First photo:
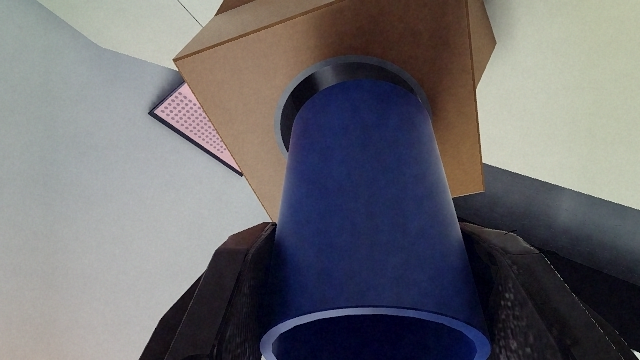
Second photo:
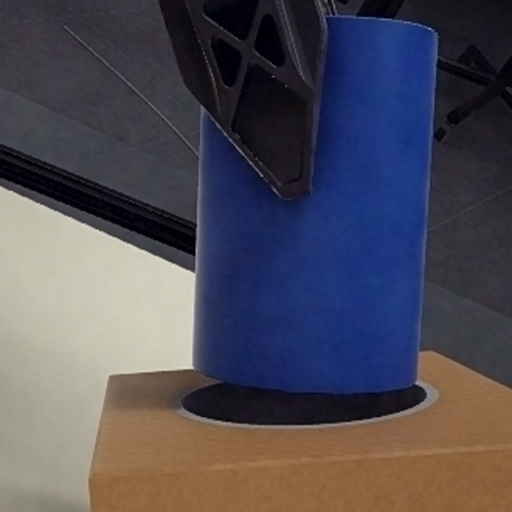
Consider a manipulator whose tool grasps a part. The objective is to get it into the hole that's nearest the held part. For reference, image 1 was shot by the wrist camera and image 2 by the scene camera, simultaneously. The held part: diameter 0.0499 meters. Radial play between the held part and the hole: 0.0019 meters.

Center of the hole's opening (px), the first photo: [351, 132]
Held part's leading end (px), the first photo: [360, 140]
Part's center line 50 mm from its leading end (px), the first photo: [366, 261]
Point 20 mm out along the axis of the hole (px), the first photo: [351, 164]
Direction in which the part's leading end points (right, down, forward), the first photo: [0.04, -0.72, 0.69]
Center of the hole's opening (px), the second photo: [301, 395]
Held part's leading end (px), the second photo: [301, 370]
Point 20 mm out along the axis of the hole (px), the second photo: [295, 307]
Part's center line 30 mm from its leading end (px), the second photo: [308, 238]
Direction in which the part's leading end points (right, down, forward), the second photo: [-0.03, 1.00, 0.09]
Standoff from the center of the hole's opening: 0.5 cm
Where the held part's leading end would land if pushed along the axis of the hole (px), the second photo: [303, 392]
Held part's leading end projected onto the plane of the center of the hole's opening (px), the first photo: [360, 132]
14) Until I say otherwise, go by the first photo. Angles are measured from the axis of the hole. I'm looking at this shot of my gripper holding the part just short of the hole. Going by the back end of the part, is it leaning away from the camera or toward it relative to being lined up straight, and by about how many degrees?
Away from the camera, 6°
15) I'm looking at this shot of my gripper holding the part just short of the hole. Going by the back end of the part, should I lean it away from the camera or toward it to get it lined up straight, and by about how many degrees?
Toward the camera, 6°
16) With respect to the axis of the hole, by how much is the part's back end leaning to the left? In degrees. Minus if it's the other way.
-1
